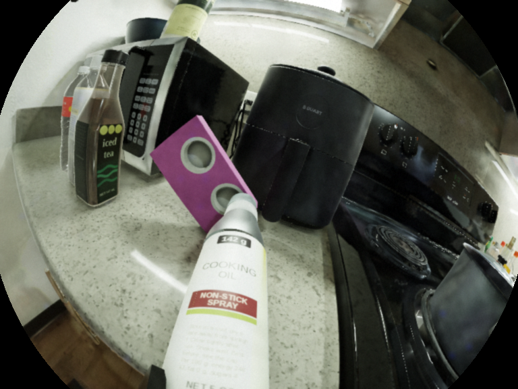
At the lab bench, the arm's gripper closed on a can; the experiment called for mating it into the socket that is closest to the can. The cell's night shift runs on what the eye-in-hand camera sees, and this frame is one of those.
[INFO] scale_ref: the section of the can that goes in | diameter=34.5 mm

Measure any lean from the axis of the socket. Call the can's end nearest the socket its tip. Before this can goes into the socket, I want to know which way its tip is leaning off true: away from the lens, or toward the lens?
Toward the lens
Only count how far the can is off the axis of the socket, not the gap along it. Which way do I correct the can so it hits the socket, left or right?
left
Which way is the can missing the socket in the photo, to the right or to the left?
It's missing it to the right.
